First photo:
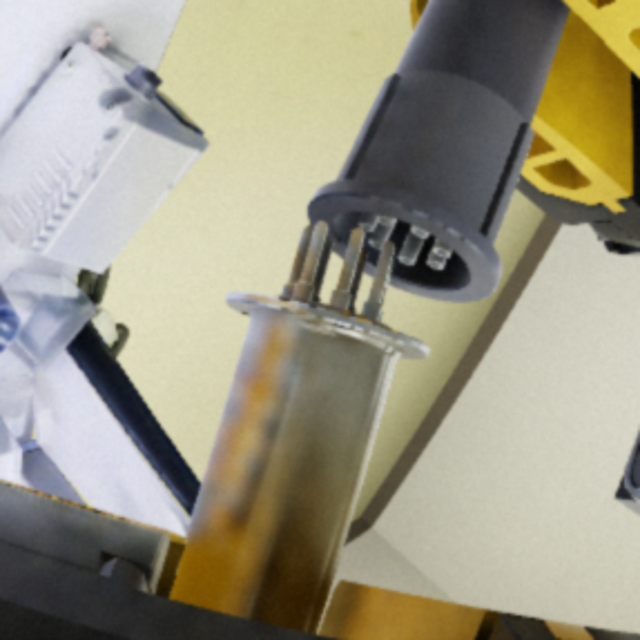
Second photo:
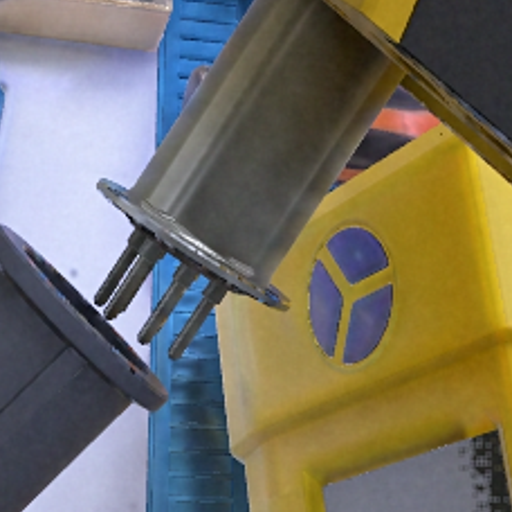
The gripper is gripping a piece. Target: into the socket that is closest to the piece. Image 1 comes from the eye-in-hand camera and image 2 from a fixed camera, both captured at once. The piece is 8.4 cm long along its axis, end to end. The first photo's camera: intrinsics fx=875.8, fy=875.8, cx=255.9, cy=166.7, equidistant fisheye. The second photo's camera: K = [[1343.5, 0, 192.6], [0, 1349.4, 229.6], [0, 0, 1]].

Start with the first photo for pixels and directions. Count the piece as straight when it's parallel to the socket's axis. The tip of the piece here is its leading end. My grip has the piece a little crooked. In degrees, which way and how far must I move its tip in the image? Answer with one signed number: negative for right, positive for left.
-10°
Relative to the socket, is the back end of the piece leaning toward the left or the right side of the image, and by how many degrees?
Toward the right side, 10 degrees
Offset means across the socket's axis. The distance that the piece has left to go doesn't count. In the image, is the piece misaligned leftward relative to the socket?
Yes
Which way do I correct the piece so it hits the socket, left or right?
right
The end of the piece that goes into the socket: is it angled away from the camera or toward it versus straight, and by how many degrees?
Toward the camera, 9°
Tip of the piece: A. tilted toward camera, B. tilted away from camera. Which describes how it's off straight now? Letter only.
A
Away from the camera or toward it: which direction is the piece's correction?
Away from the camera.
